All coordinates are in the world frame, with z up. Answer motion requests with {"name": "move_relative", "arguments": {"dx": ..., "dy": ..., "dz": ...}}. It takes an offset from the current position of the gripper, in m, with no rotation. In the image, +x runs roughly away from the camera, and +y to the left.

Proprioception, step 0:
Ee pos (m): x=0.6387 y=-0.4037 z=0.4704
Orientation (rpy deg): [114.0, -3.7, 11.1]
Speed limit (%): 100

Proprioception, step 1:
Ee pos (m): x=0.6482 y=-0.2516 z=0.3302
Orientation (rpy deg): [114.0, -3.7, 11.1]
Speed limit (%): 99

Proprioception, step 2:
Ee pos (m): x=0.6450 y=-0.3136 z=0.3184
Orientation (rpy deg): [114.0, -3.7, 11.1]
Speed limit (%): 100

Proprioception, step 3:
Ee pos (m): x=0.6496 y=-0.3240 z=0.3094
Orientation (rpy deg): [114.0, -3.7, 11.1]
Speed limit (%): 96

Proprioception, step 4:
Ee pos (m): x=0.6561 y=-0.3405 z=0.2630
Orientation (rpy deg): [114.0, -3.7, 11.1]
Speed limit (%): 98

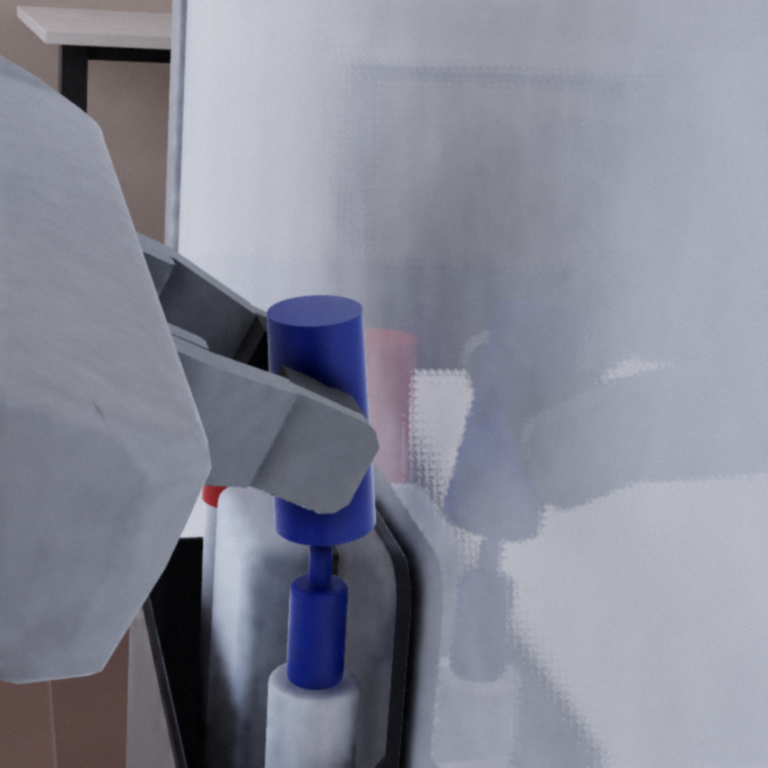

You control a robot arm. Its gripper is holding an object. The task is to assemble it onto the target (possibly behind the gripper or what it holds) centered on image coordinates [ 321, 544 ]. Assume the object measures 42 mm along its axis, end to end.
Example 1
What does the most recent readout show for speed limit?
98%
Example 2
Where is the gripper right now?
x=0.6561 y=-0.3405 z=0.2630
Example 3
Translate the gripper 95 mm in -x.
{"name": "move_relative", "arguments": {"dx": -0.0950, "dy": 0.0000, "dz": 0.0000}}
